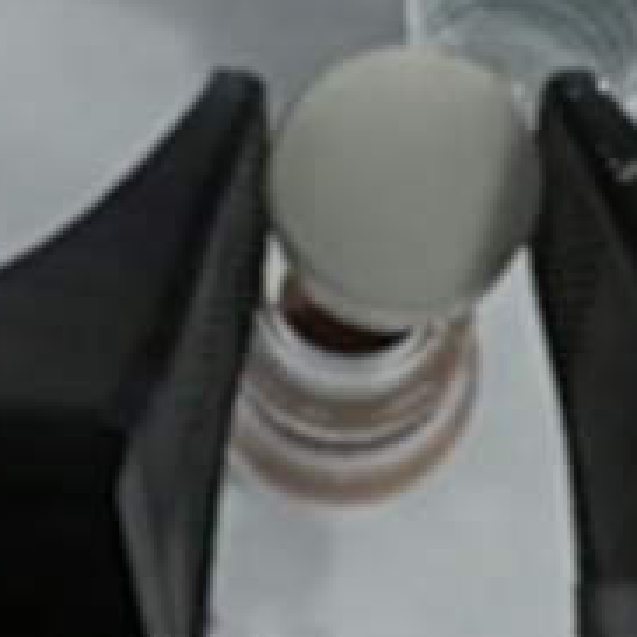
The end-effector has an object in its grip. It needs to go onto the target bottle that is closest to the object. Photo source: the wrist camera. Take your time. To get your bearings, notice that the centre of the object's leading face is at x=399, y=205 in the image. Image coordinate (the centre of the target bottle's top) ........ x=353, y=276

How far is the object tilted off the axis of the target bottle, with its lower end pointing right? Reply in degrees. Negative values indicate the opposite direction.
1.2

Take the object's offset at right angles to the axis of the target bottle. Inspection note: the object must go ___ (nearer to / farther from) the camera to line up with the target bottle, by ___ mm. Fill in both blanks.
Nearer to, 9.4 mm

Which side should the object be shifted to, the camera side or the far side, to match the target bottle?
The camera side, 9.4 mm.

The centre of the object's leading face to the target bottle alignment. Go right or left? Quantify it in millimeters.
left, 3.9 mm

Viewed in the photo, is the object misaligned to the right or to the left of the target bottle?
Right

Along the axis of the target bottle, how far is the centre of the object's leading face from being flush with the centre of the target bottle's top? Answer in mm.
Can't tell exactly when looking along the axis: roughly 0 to 10 mm. A look from the side would settle it.
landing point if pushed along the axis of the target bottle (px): x=397, y=210
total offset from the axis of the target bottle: 10.2 mm
